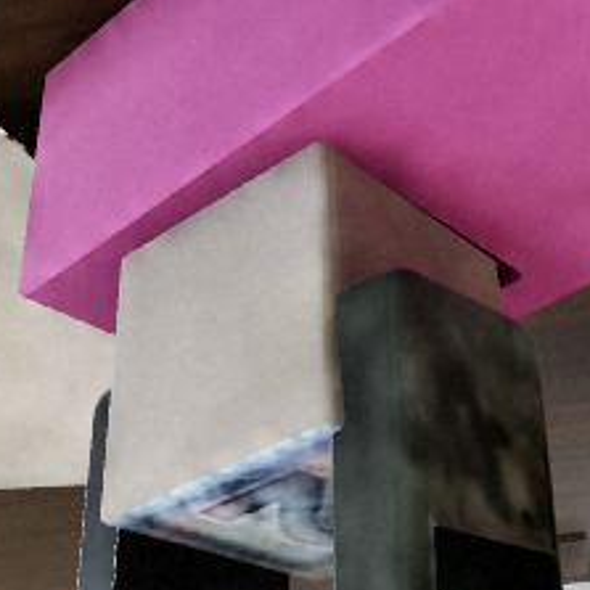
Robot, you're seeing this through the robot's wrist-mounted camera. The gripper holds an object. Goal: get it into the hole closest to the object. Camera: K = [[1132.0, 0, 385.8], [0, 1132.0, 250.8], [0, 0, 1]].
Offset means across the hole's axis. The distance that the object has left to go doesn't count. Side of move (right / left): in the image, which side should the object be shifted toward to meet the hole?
Right

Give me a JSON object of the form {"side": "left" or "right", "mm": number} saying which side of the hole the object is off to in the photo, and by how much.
{"side": "left", "mm": 2.4}

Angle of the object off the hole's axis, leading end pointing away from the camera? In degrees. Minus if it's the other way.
-0.7

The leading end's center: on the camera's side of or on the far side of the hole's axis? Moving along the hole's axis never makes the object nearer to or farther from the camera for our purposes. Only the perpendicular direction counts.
Camera's side
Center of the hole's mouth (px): (336, 278)
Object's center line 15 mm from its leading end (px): (320, 386)
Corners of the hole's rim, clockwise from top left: (139, 280), (335, 152), (525, 275), (337, 373)
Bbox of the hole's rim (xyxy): [139, 152, 525, 373]
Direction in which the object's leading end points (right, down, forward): [-0.08, -0.82, 0.56]

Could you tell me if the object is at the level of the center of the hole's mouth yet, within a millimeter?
Yes
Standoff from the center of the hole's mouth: 0.8 mm
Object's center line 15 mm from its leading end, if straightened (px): (319, 385)
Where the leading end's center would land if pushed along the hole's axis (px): (312, 251)
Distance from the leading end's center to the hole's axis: 5.8 mm
